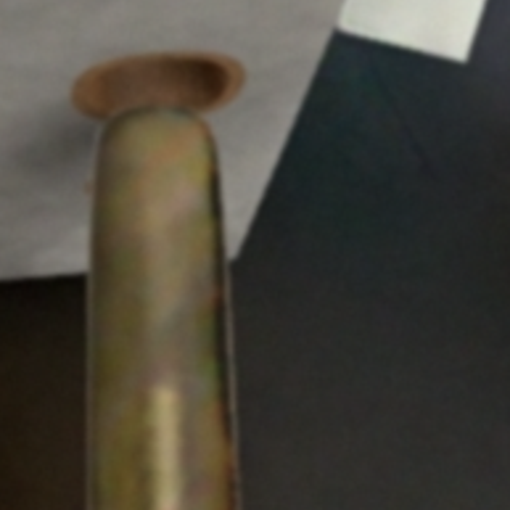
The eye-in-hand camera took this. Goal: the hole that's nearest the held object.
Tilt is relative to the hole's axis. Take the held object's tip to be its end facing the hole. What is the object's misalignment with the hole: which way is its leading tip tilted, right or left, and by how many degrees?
Right, 5 degrees
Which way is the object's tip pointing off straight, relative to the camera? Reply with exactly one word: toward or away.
away
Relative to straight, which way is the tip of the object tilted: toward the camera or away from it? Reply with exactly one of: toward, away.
away
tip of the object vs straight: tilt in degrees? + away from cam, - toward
+5°
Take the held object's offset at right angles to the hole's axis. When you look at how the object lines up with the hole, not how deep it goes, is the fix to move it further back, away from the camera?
Yes
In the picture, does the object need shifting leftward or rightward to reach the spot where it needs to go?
It needs shifting rightward.
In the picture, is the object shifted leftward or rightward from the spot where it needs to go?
It's shifted leftward.
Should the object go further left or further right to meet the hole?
right
